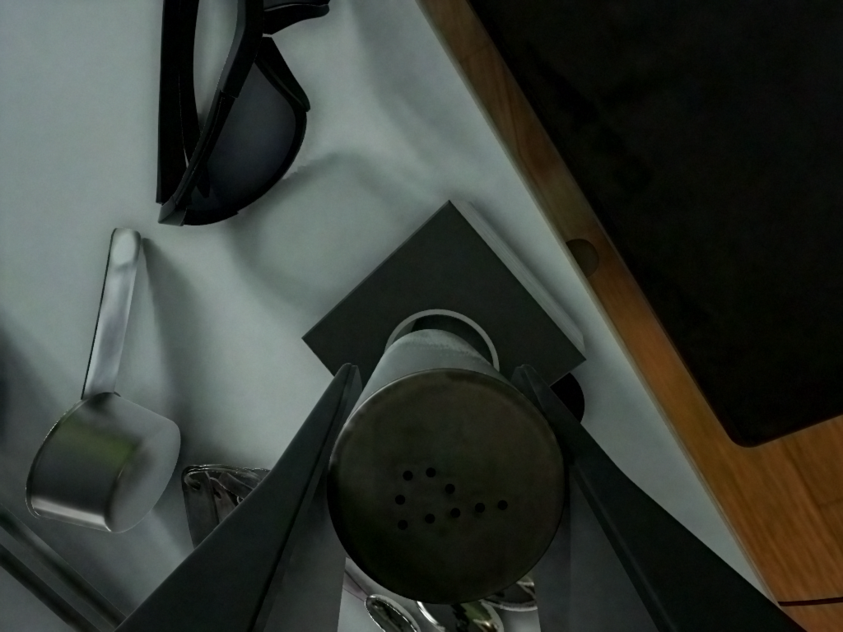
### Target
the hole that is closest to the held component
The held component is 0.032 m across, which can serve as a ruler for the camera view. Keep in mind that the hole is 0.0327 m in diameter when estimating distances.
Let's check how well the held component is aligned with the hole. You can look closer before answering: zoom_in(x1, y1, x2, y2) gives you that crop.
zoom_in(150, 192, 590, 632)
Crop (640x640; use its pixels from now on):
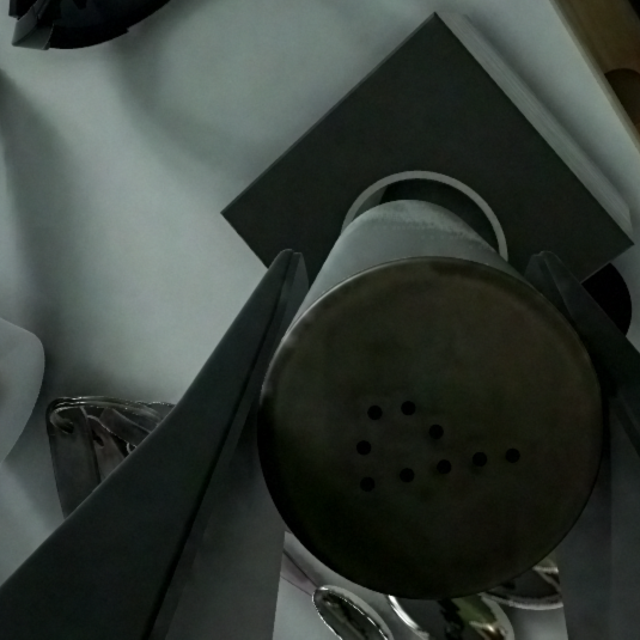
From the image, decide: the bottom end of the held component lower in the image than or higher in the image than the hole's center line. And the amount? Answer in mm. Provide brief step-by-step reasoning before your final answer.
Leading end at (408, 282), hole at (421, 255)
Gap along the axis ≈ 12.2 mm
Pushed straight in, it lands at (422, 264)
Its miss has a component of 8.4 px toward the bottom of the picture
Scale that way ≈ 4.62 px/mm
Offset = 8.4 / 4.62 = 1.8 mm
=> Lower, 1.8 mm
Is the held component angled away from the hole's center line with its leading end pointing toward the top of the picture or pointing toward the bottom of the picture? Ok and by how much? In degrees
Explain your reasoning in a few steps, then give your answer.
Leading end at (408, 282)
50 mm back along its center line: (418, 349)
If it were straight, that would be at (320, 401)
The difference has a component of 55.3 px toward the top of the picture
At about 7.16 px/mm, that's 55.3 / 7.16 = 7.7 mm
Its rear end leans asin(7.7 / 50) = 9° that way, so its leading end points toward the bottom of the picture
=> Down, 9 degrees
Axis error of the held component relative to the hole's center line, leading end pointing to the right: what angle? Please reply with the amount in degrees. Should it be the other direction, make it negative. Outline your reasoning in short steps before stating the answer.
Leading end at (408, 282)
50 mm back along its center line: (418, 349)
If it were straight, that would be at (320, 401)
The difference has a component of 94.7 px to the right
At about 7.43 px/mm, that's 94.7 / 7.43 = 12.7 mm
Its rear end leans asin(12.7 / 50) = 15° that way, so its leading end points to the left
=> -15
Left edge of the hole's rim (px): (346, 250)
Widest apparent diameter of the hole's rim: 158 px
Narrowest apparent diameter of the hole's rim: 146 px
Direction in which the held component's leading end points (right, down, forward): [-0.01, -0.04, 1.00]
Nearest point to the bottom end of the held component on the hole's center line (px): (407, 273)
